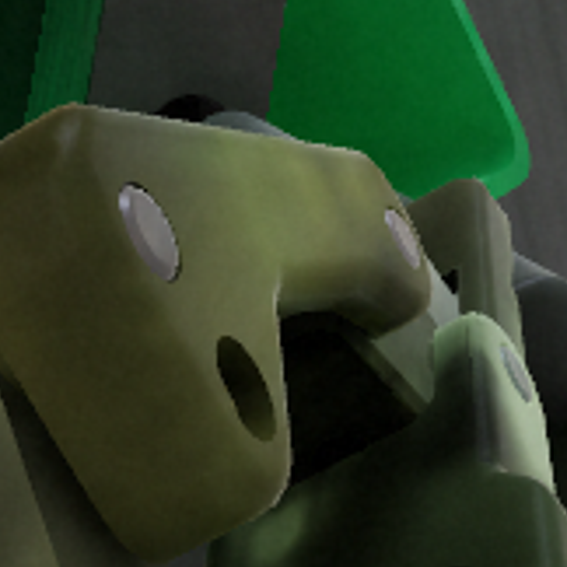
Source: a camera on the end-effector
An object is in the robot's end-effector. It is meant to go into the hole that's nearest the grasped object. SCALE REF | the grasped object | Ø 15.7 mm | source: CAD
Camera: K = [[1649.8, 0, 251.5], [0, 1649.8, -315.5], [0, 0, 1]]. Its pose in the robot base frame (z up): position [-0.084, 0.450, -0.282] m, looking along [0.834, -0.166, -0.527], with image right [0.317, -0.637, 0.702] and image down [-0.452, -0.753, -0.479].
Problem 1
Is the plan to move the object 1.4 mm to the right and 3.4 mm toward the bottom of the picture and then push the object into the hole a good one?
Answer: Yes. It's already straight, so go ahead.
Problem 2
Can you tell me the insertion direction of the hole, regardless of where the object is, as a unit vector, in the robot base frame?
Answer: [0.68, 0.00, -0.73]
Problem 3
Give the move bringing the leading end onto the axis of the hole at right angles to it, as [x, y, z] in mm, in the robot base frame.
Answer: [-0.9, -3.5, -0.8]
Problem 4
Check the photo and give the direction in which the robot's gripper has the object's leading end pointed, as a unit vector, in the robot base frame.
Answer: [0.65, -0.01, -0.76]
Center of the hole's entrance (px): [190, 143]
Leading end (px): [226, 159]
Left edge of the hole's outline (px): [142, 147]
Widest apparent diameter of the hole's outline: 102 px
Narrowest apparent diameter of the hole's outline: 91 px
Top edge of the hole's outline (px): [191, 94]
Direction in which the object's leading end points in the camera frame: [-0.32, 0.08, 0.94]
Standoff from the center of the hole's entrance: 26.5 mm
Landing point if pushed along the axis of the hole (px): [183, 124]
